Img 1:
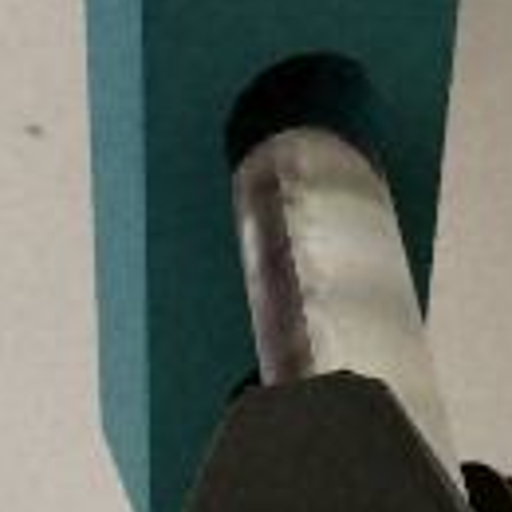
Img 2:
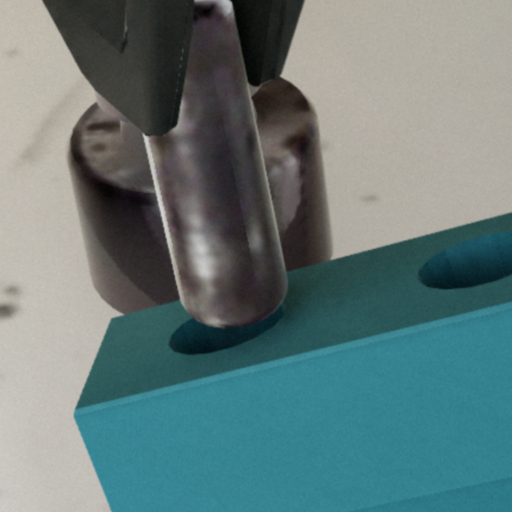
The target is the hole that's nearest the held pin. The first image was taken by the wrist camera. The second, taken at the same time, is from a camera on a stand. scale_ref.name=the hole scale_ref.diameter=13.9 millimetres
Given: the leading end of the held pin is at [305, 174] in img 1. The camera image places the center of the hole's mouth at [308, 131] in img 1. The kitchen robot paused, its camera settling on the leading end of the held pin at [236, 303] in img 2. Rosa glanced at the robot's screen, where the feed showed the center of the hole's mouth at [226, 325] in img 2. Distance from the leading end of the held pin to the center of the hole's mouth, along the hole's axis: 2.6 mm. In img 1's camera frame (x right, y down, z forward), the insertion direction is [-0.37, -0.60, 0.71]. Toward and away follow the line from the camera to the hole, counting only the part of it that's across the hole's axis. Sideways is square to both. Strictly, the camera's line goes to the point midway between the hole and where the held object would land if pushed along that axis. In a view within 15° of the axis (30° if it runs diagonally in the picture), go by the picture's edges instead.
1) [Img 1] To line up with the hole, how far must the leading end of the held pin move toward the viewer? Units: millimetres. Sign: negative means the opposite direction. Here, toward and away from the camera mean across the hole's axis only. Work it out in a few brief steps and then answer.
Img 1: leading end at [305, 174], hole at [308, 131]
Img 2: leading end at [236, 303], hole at [226, 325]
Let g be the gap along the axis, d the offset away from img 1's camera, and s the offset to the right in img 1
s ≈ -2.0 mm
In img 1 it looks 2.7 mm out along the axis: 0.58 g + 0.82 d + 0.01 s = 2.7
In img 2 it looks 2.0 mm out along the axis: 0.94 g + 0.1 d + 0.33 s = 2.0
Solving: g = 2.7 mm, d = 1.4 mm
So: 1.4
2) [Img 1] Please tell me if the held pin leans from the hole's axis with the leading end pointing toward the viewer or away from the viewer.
toward
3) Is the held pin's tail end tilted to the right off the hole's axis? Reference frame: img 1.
no
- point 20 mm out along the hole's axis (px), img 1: [396, 268]
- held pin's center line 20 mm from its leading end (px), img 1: [345, 357]
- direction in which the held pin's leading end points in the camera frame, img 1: [-0.19, -0.74, 0.64]
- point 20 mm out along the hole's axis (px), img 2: [166, 167]
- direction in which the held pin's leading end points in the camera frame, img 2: [0.25, 0.91, 0.34]
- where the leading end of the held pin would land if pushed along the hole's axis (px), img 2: [244, 323]
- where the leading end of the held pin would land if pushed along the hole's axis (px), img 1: [295, 157]
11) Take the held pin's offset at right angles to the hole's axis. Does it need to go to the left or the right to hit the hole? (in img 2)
left
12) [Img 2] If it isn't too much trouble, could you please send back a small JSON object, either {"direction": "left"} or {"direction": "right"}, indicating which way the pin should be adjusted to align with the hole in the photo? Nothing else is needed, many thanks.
{"direction": "left"}
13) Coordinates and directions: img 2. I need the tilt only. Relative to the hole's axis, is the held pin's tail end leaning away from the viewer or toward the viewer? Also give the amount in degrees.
toward, 12°
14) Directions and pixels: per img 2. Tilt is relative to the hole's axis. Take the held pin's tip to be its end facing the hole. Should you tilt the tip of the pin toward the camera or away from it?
toward
